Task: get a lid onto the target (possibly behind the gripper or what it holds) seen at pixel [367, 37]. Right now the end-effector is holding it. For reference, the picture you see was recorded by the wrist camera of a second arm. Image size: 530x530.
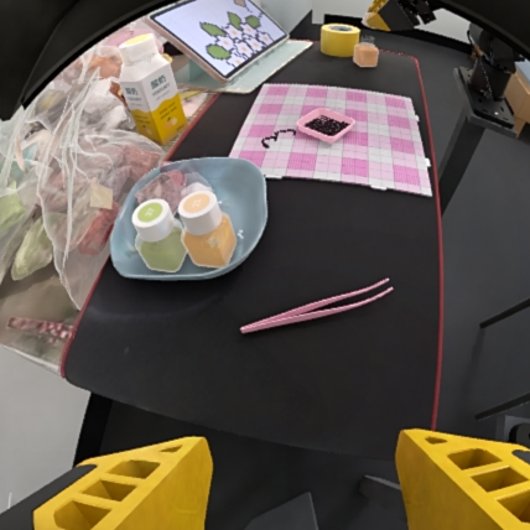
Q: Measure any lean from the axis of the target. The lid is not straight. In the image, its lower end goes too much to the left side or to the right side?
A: left
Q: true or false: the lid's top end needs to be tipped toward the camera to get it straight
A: false
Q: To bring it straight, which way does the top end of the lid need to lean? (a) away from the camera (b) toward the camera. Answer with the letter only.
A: a
